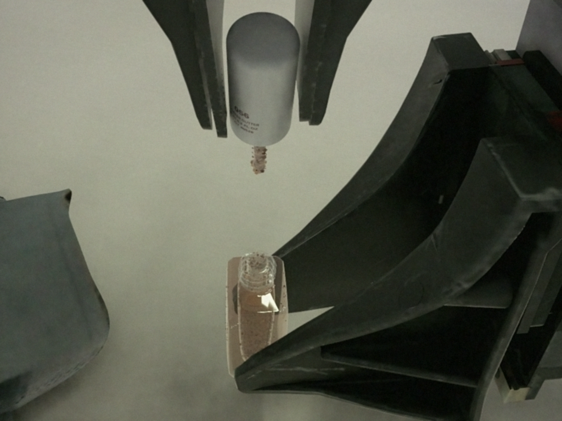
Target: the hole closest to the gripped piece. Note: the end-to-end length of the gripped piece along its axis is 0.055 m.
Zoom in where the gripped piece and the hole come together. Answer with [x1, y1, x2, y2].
[80, 50, 340, 310]
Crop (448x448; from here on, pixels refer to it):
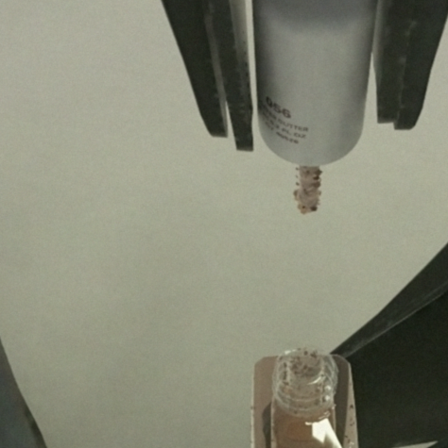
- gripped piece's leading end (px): (307, 207)
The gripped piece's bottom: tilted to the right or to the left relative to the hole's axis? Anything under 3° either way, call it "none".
none
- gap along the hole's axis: 35.2 mm
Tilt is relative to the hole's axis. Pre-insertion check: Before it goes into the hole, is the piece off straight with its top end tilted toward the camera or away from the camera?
Its top end is tilted 24° toward the camera.
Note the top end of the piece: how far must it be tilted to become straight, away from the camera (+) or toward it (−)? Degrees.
24°
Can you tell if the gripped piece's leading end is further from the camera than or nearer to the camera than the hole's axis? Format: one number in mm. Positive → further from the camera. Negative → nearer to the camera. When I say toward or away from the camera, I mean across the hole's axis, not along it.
1.8
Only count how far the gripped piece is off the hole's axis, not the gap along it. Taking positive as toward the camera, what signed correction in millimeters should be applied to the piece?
+1.8 mm
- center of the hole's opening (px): (305, 363)
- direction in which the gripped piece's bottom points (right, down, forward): [-0.05, 0.40, 0.91]
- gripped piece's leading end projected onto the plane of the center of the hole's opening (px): (305, 356)
